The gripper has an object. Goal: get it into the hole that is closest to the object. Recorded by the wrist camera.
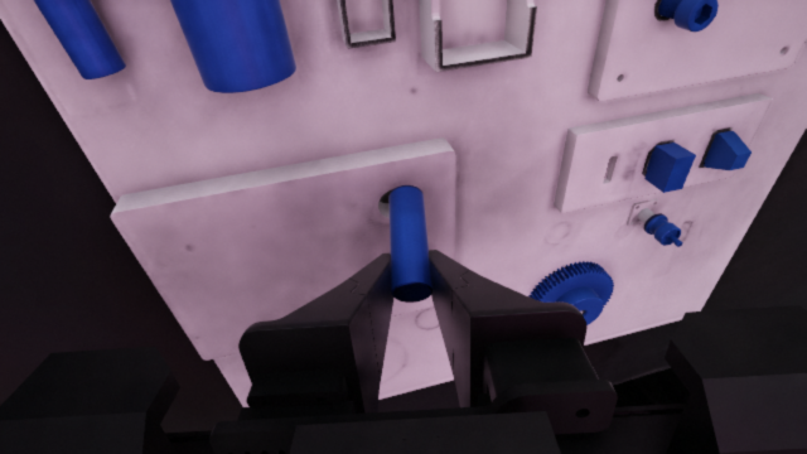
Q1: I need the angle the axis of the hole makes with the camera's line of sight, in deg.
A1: 36 deg
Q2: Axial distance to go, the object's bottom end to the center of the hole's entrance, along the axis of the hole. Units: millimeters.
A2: 7 mm
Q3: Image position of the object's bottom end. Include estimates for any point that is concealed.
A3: (406, 196)
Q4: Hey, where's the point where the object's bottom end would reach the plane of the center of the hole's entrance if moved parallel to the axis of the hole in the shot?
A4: (402, 188)
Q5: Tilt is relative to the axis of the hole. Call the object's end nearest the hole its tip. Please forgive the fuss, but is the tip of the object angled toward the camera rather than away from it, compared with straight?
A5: Yes
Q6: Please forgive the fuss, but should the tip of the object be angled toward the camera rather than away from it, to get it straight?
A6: No
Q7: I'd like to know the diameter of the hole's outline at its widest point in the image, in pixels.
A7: 35 px
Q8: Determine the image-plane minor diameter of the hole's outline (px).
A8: 29 px
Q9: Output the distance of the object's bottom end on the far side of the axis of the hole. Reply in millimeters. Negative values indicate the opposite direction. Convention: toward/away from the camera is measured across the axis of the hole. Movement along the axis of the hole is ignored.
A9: -7
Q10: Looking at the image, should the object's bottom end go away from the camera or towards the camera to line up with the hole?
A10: away
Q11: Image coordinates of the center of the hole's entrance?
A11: (396, 204)
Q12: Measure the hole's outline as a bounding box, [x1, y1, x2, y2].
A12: [378, 189, 413, 218]
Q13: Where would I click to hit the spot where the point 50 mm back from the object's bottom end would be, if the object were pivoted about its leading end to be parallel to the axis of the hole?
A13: (438, 269)
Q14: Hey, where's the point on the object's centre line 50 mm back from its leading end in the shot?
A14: (412, 293)
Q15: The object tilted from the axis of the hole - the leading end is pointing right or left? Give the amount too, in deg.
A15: right, 15 deg
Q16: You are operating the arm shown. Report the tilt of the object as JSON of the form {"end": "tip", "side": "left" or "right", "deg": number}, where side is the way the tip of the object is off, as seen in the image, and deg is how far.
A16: {"end": "tip", "side": "right", "deg": 15}
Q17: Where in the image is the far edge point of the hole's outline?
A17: (401, 217)
